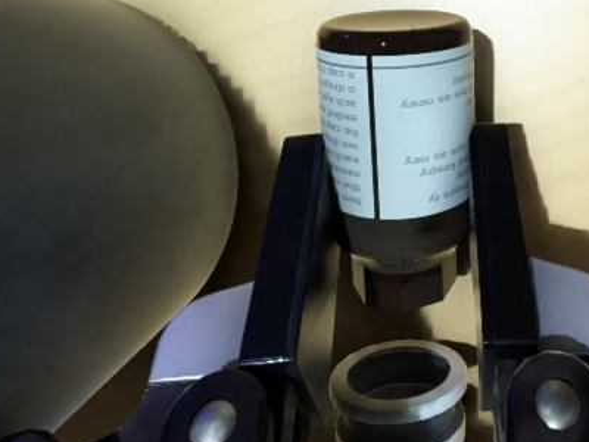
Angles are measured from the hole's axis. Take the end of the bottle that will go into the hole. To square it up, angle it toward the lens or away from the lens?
Toward the lens

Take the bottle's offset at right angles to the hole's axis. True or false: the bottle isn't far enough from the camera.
True

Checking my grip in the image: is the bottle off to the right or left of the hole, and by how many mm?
Right, 2 mm

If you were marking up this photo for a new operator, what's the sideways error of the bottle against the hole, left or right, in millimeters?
Right, 2 mm

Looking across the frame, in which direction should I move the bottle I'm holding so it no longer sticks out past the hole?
To the left.
